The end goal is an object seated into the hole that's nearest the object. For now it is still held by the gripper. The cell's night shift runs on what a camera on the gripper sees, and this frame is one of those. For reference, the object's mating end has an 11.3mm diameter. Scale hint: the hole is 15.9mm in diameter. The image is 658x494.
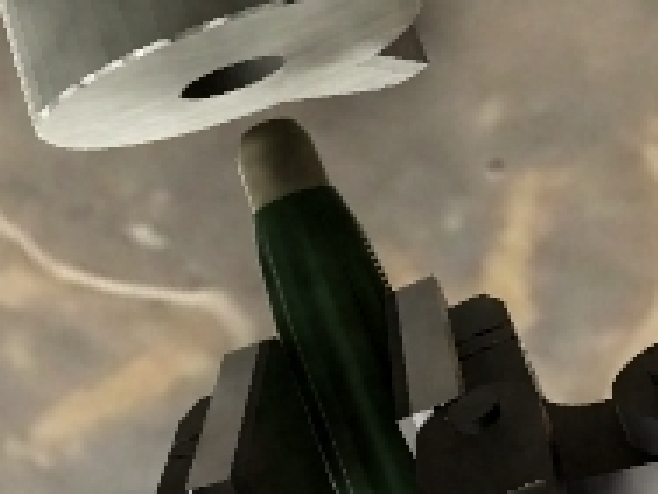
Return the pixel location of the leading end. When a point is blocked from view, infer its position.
(265, 125)

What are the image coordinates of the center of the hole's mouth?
(233, 78)

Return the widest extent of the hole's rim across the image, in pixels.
112 px

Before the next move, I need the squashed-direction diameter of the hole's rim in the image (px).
26 px

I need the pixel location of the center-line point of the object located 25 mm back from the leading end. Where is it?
(325, 287)

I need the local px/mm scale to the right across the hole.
7.1

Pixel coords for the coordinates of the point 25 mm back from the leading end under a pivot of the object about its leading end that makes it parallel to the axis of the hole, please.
(326, 290)

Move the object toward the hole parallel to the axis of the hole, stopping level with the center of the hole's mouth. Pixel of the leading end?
(247, 76)

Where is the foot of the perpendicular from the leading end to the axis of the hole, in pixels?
(250, 127)

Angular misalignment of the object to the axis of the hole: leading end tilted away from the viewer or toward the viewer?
Away

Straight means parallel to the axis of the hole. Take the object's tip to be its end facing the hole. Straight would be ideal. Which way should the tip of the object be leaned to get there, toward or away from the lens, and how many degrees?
Toward the lens, 9°

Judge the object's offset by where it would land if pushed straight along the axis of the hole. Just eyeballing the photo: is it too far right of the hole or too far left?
It's too far right.

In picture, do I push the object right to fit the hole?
No

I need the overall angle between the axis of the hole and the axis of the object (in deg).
9°
